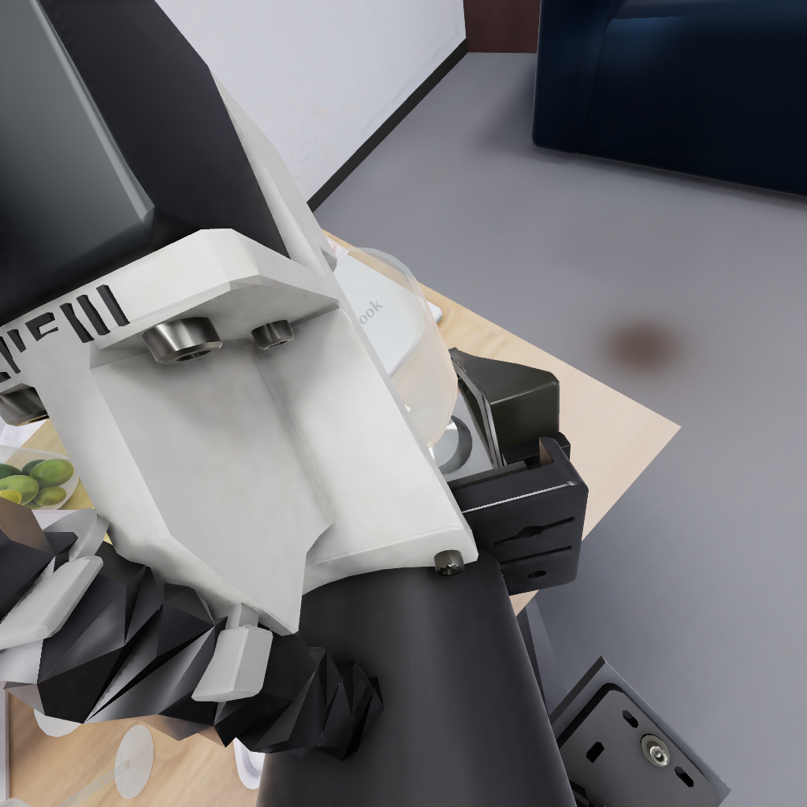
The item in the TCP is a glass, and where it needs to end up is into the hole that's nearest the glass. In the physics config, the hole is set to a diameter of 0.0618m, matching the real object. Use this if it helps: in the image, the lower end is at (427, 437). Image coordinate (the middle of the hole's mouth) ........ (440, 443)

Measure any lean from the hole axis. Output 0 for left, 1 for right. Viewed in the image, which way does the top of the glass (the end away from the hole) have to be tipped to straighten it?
0

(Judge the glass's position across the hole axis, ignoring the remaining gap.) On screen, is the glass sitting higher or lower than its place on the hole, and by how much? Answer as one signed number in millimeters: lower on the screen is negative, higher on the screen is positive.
+3.3 mm

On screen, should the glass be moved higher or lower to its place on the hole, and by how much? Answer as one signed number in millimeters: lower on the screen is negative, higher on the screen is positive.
-3.3 mm
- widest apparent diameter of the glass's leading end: 61 px
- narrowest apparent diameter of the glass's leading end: 59 px
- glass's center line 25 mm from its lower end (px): (423, 432)
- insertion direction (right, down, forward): [0.32, 0.34, 0.89]
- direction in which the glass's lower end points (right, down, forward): [0.24, 0.30, 0.92]

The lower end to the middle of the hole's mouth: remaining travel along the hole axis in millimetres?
Can't tell exactly at this size: probably 0 to 25 mm. A closer look would settle it.
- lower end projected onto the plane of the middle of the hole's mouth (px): (430, 440)
